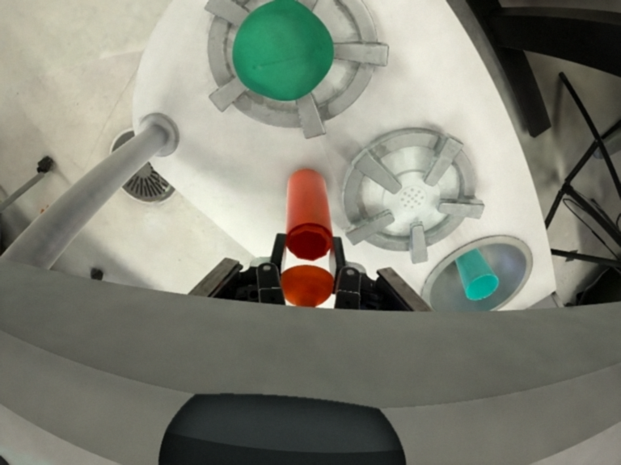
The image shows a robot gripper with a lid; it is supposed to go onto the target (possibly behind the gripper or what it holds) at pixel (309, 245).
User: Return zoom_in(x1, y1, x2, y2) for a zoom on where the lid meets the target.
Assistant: zoom_in(250, 210, 370, 330)
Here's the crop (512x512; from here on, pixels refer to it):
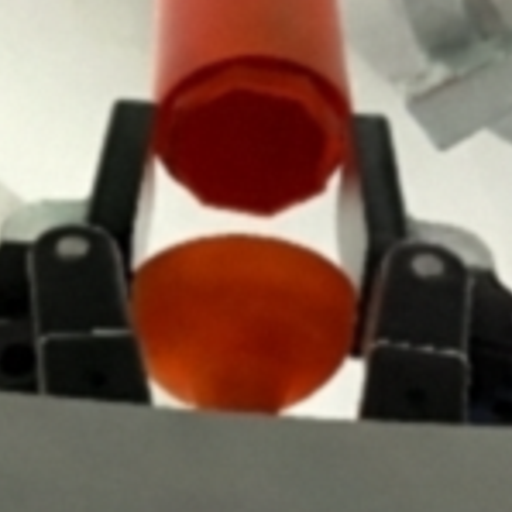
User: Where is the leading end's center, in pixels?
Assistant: [240, 310]
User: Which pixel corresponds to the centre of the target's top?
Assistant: [252, 152]
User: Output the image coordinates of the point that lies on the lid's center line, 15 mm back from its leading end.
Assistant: [236, 393]
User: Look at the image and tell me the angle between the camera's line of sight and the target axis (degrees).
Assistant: 40°
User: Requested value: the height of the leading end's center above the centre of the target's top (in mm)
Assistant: 32.8 mm
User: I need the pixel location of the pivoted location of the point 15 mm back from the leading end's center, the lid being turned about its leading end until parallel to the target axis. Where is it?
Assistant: [235, 388]
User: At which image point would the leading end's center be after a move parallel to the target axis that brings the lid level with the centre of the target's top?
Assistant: [249, 166]
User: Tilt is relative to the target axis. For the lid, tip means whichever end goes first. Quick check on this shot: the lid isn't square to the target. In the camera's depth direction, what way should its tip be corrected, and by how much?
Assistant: Away from the camera, 4°
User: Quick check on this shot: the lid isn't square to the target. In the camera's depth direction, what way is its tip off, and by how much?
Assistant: Toward the camera, 4°
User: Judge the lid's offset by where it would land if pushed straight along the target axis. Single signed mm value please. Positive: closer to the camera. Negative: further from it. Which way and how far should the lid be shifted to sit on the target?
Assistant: 3.1
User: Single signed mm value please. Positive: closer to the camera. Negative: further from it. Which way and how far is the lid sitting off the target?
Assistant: -3.1
